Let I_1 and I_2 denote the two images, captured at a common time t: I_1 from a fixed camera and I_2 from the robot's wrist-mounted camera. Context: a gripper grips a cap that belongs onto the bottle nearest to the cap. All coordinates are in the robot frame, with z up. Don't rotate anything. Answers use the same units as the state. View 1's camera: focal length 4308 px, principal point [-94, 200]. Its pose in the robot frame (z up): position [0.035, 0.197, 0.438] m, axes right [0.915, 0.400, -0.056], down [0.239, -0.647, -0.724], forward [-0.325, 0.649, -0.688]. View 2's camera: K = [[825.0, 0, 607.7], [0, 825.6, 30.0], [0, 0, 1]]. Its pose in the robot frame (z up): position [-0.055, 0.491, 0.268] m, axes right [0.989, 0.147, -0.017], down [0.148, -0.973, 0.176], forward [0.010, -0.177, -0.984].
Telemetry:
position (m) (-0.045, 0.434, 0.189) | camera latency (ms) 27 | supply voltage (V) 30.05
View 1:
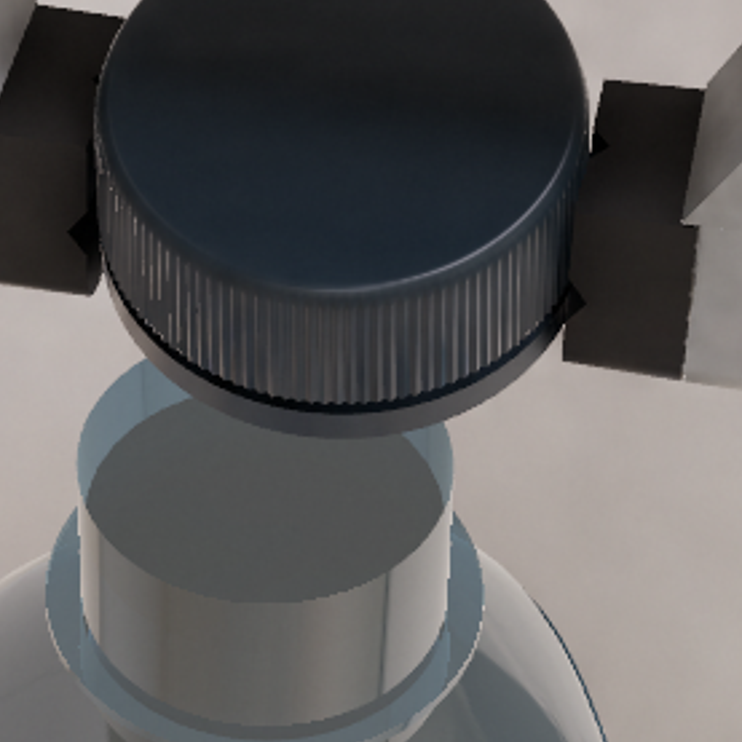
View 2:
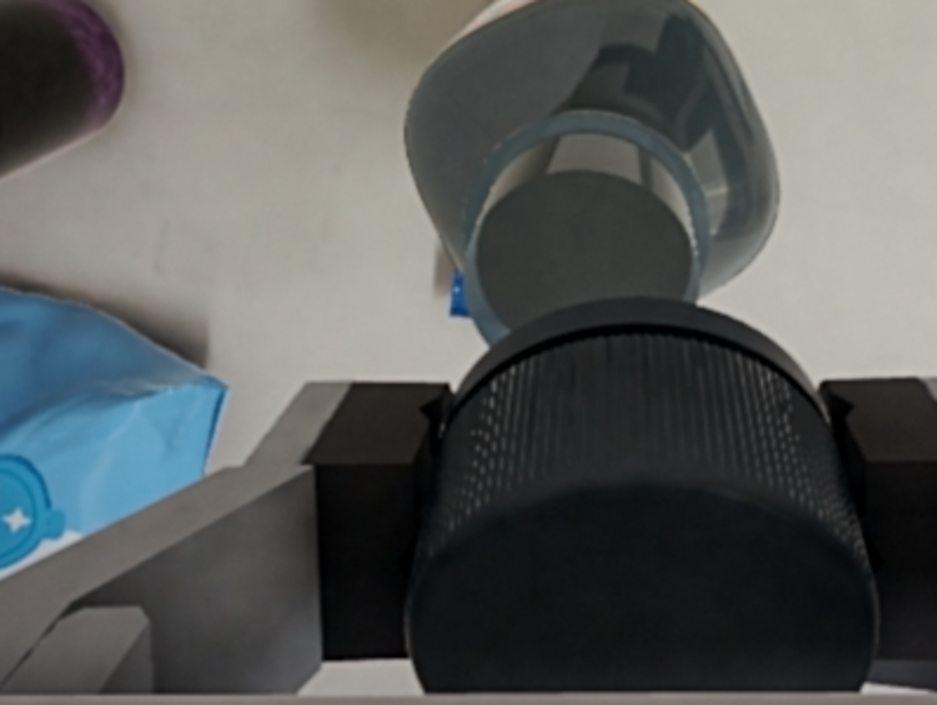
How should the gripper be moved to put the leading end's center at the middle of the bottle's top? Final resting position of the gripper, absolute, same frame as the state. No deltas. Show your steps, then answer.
Now at (-0.045, 0.434, 0.189)
Move by (-0.007, 0.002, -0.031)
x: -0.045 - 0.007 = -0.052
y: 0.434 + 0.002 = 0.436
z: 0.189 - 0.031 = 0.158
Final answer: (-0.052, 0.436, 0.158)
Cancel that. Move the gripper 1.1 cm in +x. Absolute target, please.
(-0.034, 0.434, 0.189)
